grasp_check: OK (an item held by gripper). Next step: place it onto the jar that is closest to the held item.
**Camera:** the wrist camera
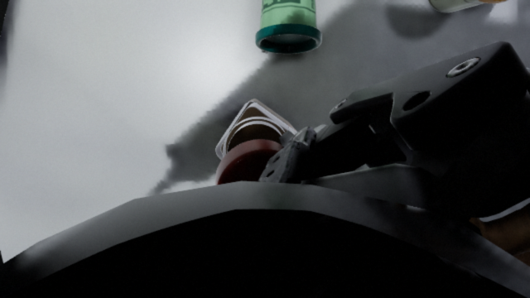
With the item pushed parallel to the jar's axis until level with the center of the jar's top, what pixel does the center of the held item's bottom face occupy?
(257, 174)

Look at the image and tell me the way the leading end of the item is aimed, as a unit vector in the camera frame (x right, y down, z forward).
[-0.18, -0.36, 0.92]

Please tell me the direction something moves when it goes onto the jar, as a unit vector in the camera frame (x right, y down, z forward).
[0.00, -0.19, 0.98]

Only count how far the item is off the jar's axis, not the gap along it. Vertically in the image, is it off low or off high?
Low

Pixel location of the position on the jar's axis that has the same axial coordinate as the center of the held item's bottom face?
(256, 157)

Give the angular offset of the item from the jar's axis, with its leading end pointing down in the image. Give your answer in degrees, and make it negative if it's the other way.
-10.2

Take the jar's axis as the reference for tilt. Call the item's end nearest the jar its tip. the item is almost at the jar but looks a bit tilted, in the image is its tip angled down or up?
its tip is angled up.

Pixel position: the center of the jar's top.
(257, 153)

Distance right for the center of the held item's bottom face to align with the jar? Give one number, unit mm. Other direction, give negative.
0

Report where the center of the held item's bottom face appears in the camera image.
(257, 178)
